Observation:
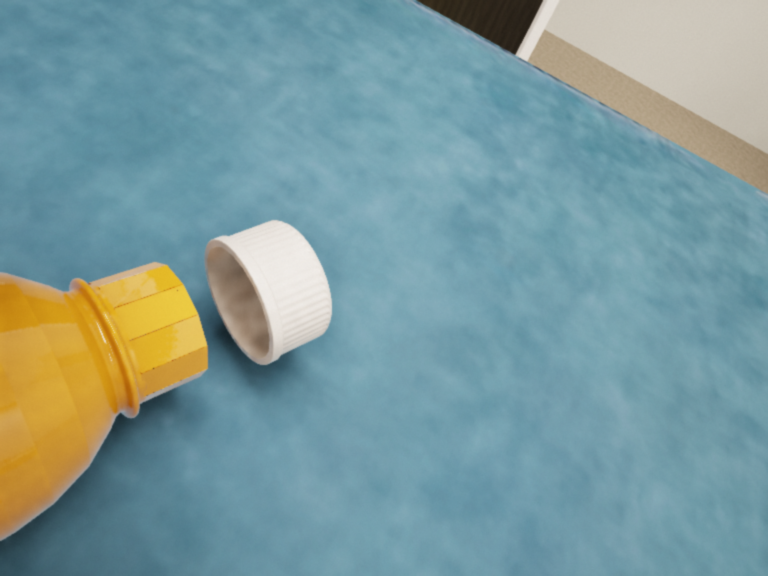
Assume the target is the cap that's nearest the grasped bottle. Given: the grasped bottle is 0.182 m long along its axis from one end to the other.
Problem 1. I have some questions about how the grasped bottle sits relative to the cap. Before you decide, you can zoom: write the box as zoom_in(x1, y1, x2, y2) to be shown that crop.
zoom_in(0, 176, 400, 576)
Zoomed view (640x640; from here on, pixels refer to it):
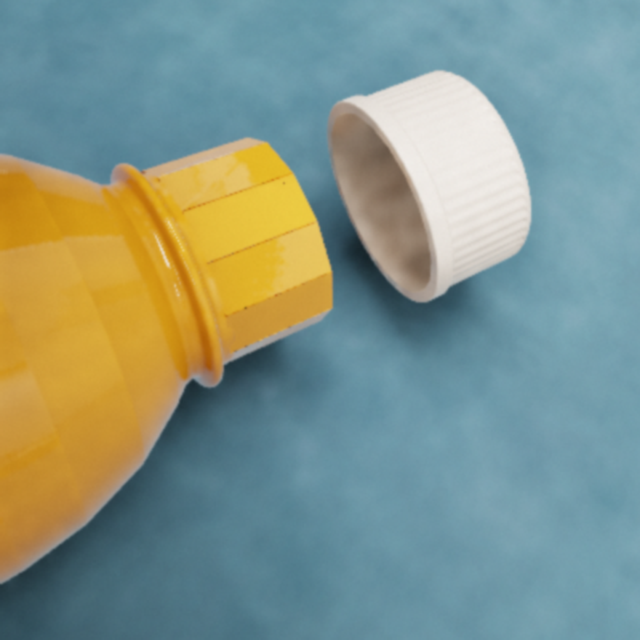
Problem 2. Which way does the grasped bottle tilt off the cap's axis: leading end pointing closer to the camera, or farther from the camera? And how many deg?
Farther, 3.6 degrees
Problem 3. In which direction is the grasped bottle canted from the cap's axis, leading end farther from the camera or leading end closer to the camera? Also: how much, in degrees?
Farther, 3.6 degrees
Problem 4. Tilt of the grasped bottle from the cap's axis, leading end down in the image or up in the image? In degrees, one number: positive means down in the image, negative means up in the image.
1.5
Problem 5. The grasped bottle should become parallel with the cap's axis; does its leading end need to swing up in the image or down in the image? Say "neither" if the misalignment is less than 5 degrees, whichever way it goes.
neither
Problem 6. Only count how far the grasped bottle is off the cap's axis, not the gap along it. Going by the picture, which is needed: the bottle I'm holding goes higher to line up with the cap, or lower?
lower
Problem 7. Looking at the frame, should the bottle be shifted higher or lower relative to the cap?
Lower
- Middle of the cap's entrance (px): (379,204)
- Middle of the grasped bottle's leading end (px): (284,229)
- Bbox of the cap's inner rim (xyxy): [331, 113, 431, 292]
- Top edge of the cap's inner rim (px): (339,113)
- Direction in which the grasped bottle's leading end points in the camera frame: [0.74, -0.33, 0.58]
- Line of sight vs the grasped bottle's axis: 72.7 degrees
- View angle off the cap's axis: 71.0 degrees
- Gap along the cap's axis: 17.6 mm
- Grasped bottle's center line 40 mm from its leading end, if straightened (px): (47,328)
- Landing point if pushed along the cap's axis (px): (372,193)
